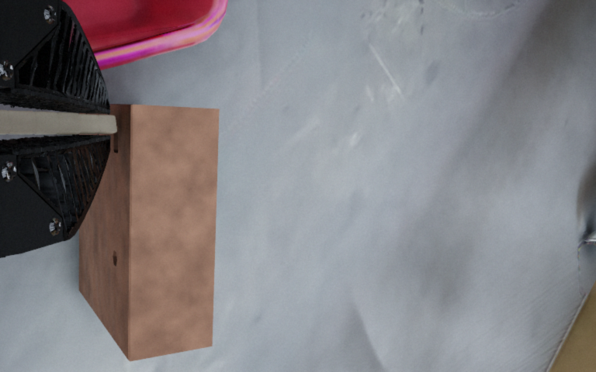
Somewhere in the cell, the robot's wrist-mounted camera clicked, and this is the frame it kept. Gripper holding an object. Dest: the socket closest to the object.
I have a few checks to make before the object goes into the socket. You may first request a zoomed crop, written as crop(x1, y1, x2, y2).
crop(0, 50, 140, 190)
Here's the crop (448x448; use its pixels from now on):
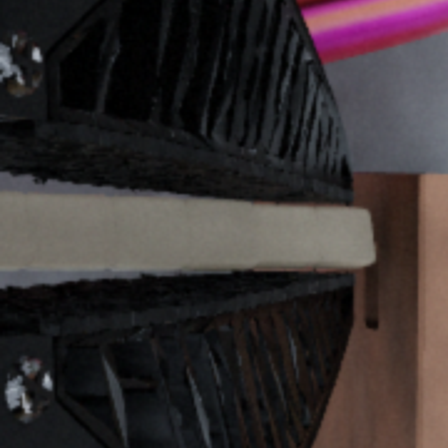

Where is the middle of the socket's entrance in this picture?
[371, 285]

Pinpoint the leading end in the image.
[366, 238]

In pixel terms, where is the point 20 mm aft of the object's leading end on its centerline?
[196, 235]

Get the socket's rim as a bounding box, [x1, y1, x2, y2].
[364, 240, 379, 330]

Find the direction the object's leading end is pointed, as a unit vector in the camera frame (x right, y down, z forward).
[0.65, -0.06, 0.76]

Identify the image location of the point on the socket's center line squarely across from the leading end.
[360, 285]

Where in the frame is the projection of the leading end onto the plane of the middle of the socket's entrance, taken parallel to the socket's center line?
[377, 239]

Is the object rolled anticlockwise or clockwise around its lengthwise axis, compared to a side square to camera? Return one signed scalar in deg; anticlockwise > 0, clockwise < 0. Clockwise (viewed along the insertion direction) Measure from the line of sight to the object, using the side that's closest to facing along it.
11.9

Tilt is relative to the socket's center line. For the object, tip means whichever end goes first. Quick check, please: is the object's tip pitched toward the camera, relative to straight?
No

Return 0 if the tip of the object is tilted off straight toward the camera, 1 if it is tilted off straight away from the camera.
1

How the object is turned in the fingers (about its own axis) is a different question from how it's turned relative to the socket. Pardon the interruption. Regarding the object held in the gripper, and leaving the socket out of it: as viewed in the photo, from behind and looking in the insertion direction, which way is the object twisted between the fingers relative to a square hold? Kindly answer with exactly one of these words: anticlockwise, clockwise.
anticlockwise

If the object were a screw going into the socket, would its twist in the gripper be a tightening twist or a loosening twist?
It would be a loosening twist of 11.6 degrees.

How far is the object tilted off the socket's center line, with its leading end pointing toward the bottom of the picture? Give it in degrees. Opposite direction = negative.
-0.8

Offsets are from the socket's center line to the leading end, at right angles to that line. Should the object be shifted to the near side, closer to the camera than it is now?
No

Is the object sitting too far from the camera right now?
No

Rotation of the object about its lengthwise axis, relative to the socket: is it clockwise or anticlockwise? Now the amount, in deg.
13.7 degrees anticlockwise

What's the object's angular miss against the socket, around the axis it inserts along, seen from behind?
13.7 degrees counterclockwise
